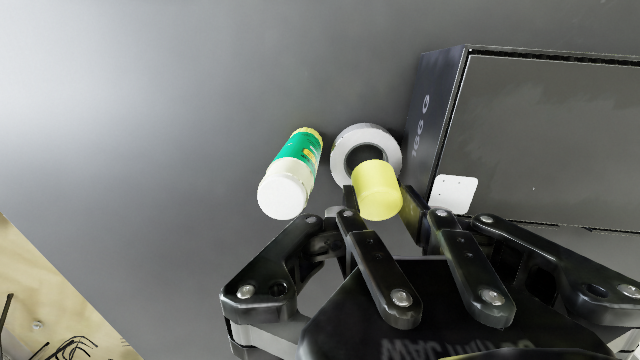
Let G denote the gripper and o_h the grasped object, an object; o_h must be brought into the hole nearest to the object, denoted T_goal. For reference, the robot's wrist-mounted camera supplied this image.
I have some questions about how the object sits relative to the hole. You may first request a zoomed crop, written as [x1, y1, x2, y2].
[330, 120, 430, 220]
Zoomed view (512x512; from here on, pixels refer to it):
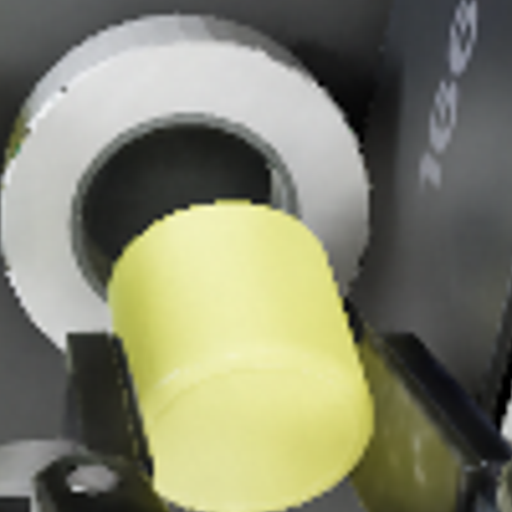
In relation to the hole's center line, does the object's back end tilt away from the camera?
Yes
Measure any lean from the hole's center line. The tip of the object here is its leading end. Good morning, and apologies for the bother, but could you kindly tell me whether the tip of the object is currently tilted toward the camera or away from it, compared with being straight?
Toward
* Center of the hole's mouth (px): [183, 224]
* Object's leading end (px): [217, 290]
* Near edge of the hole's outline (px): [154, 129]
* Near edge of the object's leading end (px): [191, 207]
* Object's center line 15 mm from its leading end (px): [233, 363]
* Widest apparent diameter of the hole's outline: 210 px
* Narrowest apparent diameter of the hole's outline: 193 px
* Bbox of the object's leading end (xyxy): [108, 202, 328, 369]
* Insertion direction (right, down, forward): [0.07, -0.39, 0.92]
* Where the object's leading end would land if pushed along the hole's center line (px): [195, 219]
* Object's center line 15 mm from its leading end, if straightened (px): [231, 334]
